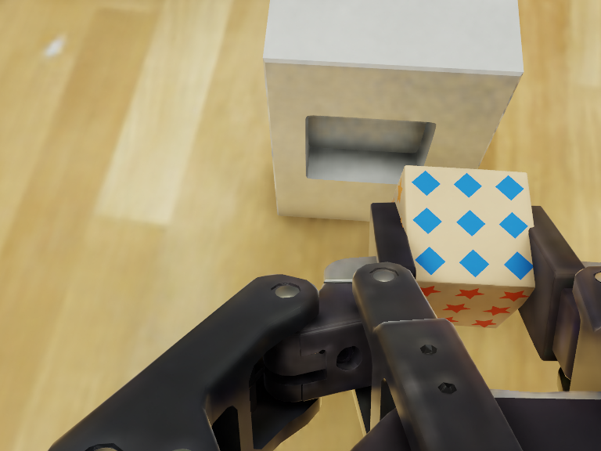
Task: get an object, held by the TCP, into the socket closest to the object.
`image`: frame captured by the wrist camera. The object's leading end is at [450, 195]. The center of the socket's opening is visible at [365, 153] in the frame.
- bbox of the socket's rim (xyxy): [305, 114, 437, 185]
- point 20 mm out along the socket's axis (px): [363, 217]
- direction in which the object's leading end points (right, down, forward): [0.07, -0.90, 0.44]
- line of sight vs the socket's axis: 58°
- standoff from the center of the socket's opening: 15 mm
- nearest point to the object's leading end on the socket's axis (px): [364, 200]
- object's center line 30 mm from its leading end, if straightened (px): [453, 305]
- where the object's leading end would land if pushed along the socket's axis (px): [449, 146]
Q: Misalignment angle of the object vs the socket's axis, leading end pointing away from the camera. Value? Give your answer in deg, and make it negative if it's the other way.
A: 1
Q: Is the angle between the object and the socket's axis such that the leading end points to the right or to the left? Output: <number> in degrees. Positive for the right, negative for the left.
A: -1
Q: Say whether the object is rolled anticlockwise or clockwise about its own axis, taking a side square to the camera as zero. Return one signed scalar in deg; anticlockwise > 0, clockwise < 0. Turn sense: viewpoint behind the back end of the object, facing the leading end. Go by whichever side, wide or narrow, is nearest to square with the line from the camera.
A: -16
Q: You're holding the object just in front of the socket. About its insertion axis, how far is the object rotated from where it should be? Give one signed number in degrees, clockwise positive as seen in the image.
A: +3°
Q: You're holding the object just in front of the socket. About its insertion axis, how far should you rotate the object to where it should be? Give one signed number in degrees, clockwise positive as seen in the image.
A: -3°
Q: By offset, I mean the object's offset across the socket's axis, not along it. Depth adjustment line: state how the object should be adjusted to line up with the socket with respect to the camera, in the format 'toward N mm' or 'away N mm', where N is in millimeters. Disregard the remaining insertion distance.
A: away 3 mm
